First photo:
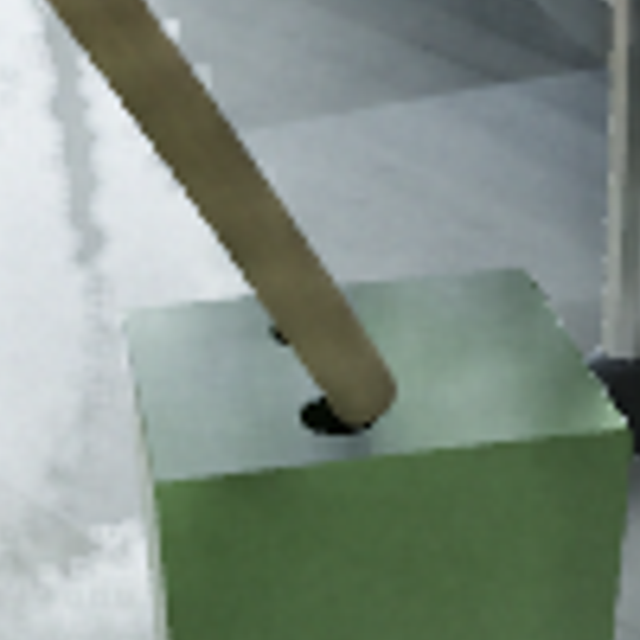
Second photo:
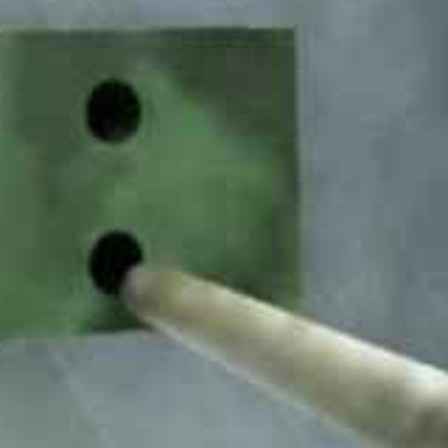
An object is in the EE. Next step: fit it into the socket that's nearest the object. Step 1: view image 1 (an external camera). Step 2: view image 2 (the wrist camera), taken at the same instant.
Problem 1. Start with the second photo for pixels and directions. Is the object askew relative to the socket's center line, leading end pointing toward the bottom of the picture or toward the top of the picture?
up
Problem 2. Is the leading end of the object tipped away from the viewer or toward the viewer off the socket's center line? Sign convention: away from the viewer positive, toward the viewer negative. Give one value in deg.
+27
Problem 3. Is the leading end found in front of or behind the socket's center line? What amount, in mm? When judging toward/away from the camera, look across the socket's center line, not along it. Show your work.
The second photo: leading end at (147, 290), socket at (116, 263)
The first photo: leading end at (372, 407), socket at (338, 414)
Let g be the gap along the axis, d the offset away from the second photo's camera, and s the offset downward in the second photo
s ≈ 2.4 mm
In the second photo it looks 3.3 mm out along the axis: 0.55 g + 0.83 d - 0.01 s = 3.3
In the first photo it looks 0.5 mm out along the axis: 0.86 g + 0.04 d - 0.51 s = 0.5
Solving: g = 1.9 mm, d = 2.8 mm
So: behind, 2.8 mm
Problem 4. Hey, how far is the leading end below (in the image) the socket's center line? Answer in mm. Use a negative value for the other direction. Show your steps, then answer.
Leading end at (147, 290), socket at (116, 263)
Gap along the axis ≈ 2.0 mm
Pushed straight in, it lands at (136, 289)
Its miss has a component of 24.3 px toward the bottom of the picture
Scale that way ≈ 9.98 px/mm
Offset = 24.3 / 9.98 = 2.4 mm
So: +2.4
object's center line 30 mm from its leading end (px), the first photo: (179, 115)
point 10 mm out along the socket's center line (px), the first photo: (334, 307)
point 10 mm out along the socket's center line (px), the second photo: (173, 267)
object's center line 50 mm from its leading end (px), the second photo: (222, 321)
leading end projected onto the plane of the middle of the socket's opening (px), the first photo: (373, 428)
